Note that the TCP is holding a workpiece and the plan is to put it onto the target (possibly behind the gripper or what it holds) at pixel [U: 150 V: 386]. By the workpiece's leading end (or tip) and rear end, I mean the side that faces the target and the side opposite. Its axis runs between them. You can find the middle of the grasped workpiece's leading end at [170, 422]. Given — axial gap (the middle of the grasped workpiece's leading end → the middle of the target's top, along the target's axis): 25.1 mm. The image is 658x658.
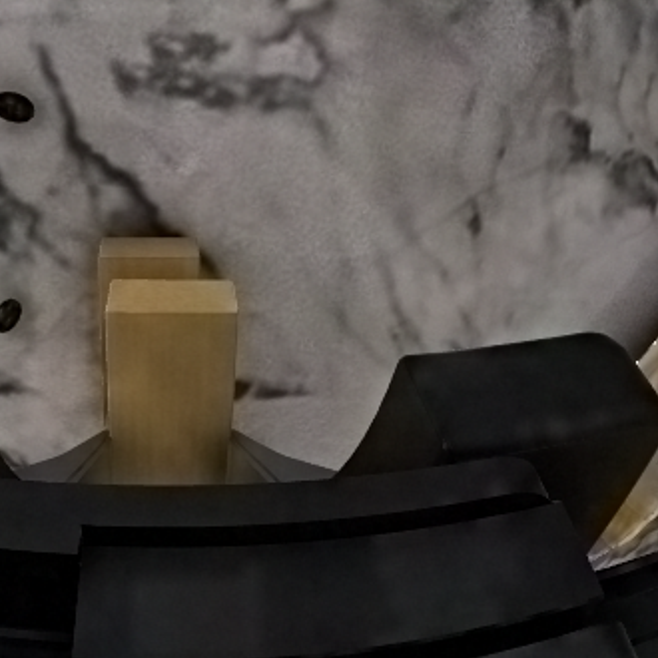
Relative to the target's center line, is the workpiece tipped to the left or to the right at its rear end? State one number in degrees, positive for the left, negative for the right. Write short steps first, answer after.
Leading end at [170, 422]
10 mm back along its center line: [170, 449]
If it were straight, that would be at [170, 447]
The difference has a component of 0.7 px to the left
At about 4.69 px/mm, that's 0.7 / 4.69 = 0.1 mm
Its rear end leans asin(0.1 / 10) = 1° that way, so its leading end points to the right
Answer: 1
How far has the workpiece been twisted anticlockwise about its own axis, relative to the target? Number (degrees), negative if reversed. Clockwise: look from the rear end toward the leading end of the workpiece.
-1
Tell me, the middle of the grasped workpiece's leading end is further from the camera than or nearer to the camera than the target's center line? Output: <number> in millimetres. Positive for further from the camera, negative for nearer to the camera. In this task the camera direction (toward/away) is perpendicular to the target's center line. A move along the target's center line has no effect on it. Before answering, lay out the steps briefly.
Leading end at [170, 422], target at [150, 386]
Gap along the axis ≈ 25.1 mm
Pushed straight on, it lands at [168, 368]
Its miss has a component of 17.8 px nearer to the camera
Scale that way ≈ 3.22 px/mm
Offset = 17.8 / 3.22 = 5.5 mm
Answer: -5.5
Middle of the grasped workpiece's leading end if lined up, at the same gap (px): [149, 441]
